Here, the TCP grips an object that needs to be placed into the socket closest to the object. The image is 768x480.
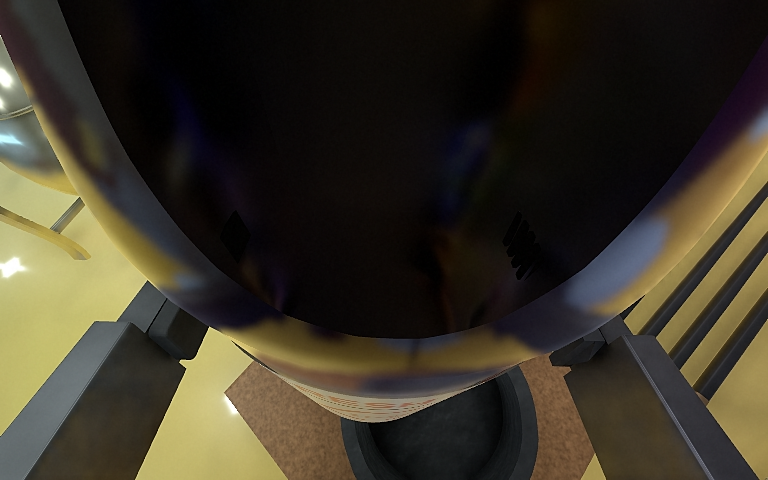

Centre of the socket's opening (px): (434, 408)
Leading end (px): (373, 332)
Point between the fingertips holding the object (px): (382, 184)
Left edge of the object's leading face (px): (305, 330)
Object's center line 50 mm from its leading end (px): (377, 289)
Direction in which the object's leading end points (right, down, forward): [-0.06, 0.56, 0.83]
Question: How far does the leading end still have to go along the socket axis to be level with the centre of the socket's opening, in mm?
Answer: Hard to tell when looking along the axis: roughly 1 to 18 mm. A side view would settle it.
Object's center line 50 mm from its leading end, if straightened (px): (350, 317)
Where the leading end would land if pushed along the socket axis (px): (377, 335)
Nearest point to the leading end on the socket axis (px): (436, 413)
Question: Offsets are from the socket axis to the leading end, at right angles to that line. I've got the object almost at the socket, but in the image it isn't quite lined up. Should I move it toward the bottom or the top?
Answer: bottom
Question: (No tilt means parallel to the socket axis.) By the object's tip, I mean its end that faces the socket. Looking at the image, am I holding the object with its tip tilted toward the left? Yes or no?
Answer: Yes
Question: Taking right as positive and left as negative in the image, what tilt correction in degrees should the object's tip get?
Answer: 10°
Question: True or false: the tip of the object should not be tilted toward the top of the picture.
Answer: False
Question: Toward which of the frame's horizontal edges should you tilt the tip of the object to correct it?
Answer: Toward the top edge
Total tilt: 15°
